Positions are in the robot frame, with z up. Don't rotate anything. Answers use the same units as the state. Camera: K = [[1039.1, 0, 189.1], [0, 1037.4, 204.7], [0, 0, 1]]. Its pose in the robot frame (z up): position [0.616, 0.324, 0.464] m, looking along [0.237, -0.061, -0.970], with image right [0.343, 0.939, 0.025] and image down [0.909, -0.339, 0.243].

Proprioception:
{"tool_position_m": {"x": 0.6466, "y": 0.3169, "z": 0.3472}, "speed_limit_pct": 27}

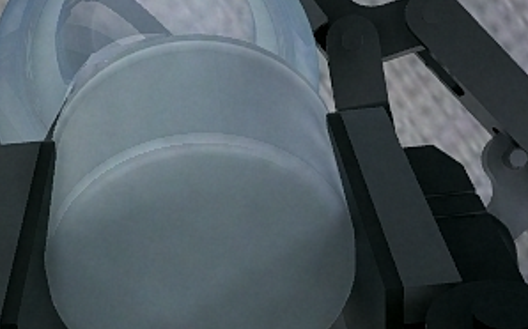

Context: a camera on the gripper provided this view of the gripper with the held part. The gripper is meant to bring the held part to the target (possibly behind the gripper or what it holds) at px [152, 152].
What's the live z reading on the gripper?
0.3472 m
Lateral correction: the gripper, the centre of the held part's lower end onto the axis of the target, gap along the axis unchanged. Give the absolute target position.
{"x": 0.6448, "y": 0.3121, "z": 0.3472}
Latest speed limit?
27%
